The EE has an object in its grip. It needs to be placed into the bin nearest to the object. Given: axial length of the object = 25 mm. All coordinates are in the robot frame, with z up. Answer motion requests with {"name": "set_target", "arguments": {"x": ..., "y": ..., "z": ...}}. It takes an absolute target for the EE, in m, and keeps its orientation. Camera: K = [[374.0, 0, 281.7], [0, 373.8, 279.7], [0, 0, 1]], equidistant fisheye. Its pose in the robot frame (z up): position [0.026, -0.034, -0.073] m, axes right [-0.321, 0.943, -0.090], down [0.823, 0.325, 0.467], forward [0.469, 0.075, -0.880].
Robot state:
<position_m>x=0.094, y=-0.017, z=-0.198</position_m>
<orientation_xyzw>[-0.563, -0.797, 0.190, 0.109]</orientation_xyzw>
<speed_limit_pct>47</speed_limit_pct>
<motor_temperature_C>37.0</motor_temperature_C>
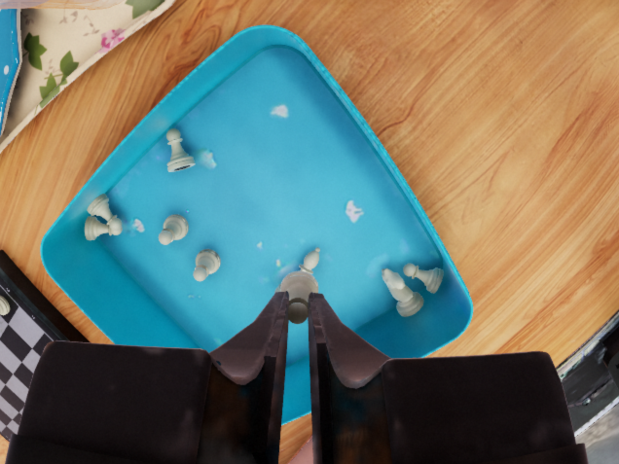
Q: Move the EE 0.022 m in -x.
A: {"name": "set_target", "arguments": {"x": 0.072, "y": -0.017, "z": -0.198}}
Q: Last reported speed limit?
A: 47%
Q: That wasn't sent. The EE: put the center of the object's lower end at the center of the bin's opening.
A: {"name": "set_target", "arguments": {"x": 0.112, "y": -0.041, "z": -0.212}}
